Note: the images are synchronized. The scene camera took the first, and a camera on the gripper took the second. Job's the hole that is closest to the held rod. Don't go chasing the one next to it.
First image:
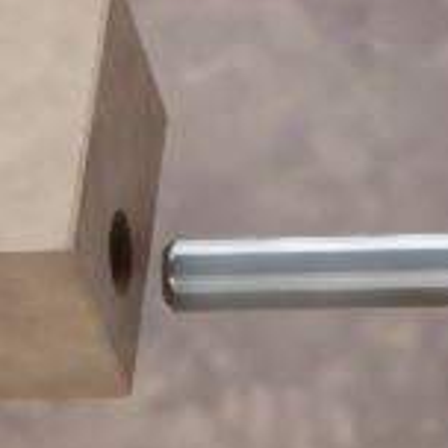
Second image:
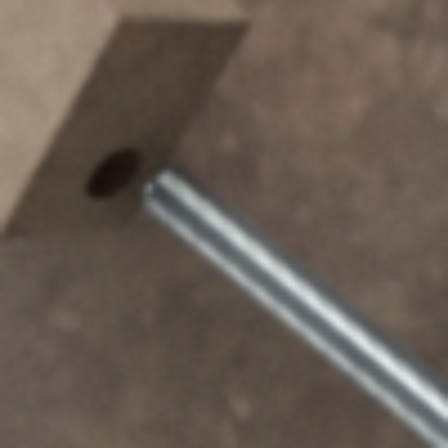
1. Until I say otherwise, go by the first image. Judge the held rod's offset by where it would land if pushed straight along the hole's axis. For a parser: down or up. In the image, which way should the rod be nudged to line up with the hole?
up

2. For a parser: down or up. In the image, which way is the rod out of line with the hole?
down

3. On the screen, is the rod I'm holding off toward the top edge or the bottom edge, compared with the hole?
bottom

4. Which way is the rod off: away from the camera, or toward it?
away

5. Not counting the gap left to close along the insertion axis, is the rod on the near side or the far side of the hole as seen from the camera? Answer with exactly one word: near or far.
far

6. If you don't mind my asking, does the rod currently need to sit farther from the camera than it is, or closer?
closer

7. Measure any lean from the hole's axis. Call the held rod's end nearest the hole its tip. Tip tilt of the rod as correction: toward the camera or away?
As correction, the tip should be tilted 8° away from the camera.

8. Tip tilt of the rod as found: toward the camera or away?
As found, the tip is tilted 8° toward the camera.

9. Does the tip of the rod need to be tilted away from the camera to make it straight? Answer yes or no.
yes
